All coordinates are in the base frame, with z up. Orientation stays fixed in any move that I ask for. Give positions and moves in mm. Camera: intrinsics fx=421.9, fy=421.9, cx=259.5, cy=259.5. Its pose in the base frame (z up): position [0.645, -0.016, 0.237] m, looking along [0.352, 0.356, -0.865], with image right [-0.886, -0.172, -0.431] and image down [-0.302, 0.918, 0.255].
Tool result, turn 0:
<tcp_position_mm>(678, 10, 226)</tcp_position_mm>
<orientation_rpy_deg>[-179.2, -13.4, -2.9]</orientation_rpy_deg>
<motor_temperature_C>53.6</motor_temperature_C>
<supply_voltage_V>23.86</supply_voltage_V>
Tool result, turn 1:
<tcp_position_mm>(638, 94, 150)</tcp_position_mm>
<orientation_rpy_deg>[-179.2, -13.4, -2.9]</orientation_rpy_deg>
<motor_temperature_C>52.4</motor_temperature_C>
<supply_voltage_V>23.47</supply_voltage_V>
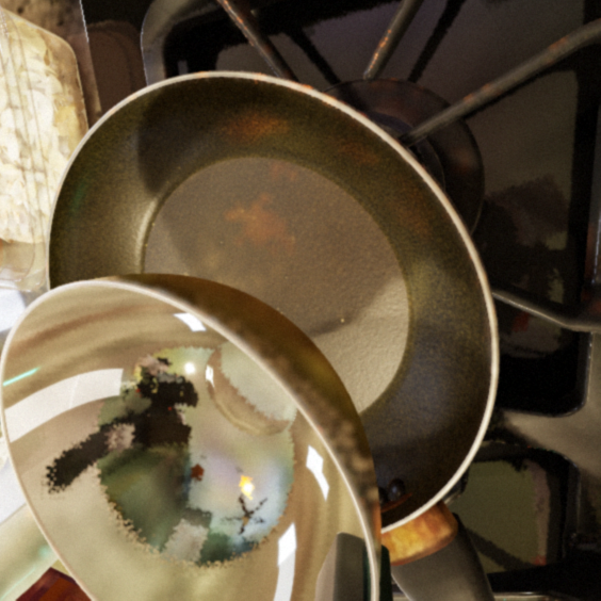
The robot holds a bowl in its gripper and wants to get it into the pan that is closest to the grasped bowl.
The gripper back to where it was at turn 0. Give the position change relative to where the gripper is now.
(40, -84, 76)
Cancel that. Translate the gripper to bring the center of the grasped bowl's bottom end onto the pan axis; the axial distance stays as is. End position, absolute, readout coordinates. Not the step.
(659, 84, 150)
